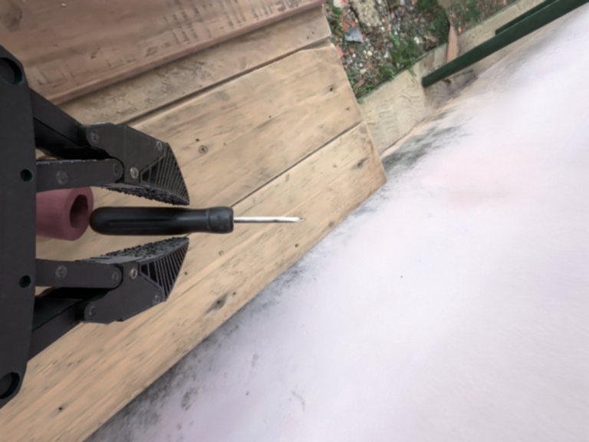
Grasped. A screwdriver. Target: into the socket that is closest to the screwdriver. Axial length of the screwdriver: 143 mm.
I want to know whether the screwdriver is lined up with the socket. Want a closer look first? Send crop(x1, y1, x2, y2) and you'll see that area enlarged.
crop(50, 120, 210, 280)
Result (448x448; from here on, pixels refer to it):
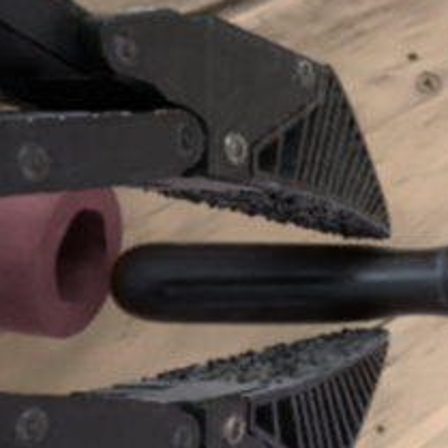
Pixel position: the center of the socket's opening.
[82, 257]
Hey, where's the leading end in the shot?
[113, 281]
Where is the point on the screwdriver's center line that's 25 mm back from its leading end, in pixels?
[231, 281]
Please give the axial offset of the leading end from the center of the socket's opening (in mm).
2.8
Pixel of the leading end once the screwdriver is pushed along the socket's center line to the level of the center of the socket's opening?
[99, 279]
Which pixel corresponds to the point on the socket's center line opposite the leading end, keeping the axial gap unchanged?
[96, 259]
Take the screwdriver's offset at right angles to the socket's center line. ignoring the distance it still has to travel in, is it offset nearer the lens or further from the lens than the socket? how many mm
further from the lens, 10.0 mm
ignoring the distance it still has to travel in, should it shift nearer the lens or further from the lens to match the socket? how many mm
nearer the lens, 10.0 mm
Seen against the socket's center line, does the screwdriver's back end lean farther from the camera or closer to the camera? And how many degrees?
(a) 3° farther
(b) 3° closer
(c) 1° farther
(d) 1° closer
b
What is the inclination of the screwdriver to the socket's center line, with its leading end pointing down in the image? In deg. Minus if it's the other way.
10
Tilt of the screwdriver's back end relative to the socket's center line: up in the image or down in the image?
Up
